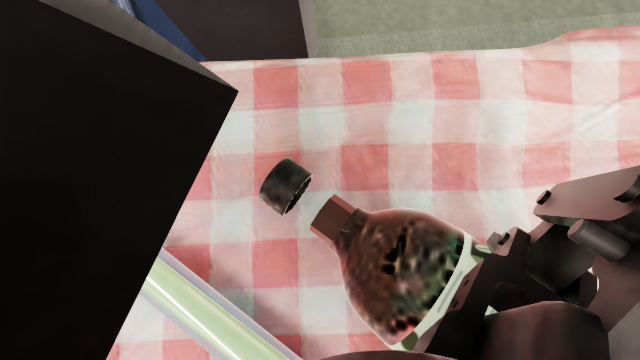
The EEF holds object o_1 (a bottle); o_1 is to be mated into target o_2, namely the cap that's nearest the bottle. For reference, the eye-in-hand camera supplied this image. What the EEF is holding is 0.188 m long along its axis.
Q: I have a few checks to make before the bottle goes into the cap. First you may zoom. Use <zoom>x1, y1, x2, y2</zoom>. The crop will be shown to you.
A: <zoom>240, 130, 450, 340</zoom>
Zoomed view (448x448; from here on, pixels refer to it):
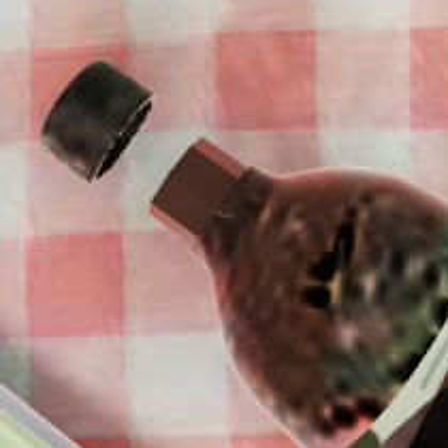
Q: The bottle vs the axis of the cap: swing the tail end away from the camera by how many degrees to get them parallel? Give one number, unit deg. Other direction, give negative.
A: +6.5
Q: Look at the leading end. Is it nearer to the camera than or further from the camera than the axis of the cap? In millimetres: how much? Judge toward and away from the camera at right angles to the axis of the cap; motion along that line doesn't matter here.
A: Unclear from this view: probably between 10.0 mm nearer and 8.0 mm further. A closer look or another angle would help.
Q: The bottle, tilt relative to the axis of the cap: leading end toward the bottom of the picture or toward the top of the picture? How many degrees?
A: 0.8° up
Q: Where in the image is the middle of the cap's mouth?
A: x=124, y=139
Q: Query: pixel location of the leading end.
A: x=175, y=174
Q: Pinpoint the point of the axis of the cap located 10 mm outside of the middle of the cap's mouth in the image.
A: x=156, y=162
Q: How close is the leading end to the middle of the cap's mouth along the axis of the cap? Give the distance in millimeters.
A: 15.8 mm
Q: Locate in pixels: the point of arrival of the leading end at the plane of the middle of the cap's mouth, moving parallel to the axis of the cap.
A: x=124, y=138
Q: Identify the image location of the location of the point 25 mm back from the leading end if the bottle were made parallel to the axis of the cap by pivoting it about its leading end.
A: x=258, y=232
